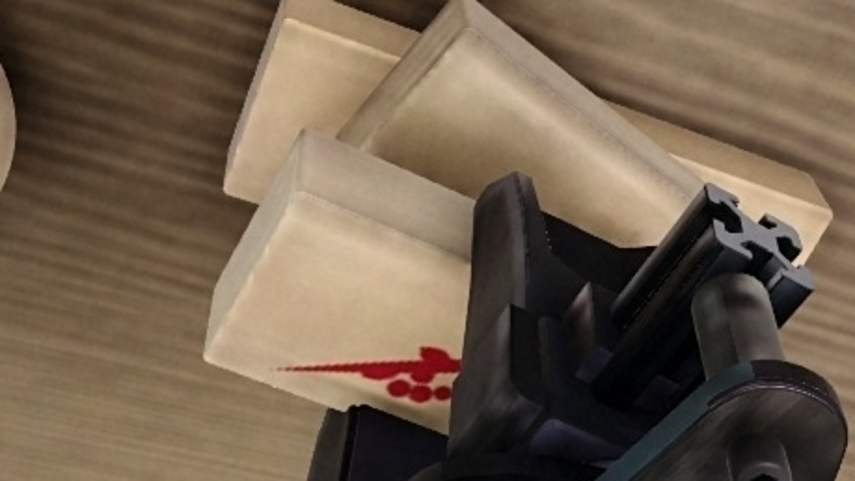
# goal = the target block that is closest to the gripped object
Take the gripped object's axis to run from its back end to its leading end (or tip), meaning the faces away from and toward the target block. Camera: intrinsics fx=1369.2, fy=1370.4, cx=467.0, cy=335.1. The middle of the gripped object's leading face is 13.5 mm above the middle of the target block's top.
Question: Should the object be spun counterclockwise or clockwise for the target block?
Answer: Clockwise

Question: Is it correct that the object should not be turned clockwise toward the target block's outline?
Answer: No

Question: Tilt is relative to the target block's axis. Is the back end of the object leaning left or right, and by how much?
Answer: Left, 3°

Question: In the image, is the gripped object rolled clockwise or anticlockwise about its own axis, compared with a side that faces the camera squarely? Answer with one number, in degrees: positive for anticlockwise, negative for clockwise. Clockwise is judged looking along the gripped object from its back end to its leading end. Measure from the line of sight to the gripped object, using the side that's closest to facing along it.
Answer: -32

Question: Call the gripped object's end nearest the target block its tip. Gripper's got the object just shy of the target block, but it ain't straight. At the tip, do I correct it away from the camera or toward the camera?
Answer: Away

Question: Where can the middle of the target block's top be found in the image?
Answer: (561, 228)

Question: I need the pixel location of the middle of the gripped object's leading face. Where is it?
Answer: (466, 297)

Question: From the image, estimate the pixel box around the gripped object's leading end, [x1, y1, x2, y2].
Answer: [212, 123, 713, 439]

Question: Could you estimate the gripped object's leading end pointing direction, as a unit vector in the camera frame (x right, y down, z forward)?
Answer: [-0.04, -0.64, 0.77]

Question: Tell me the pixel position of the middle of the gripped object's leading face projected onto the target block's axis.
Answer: (574, 277)

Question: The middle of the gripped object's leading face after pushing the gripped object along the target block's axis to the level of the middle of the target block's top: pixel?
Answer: (459, 247)
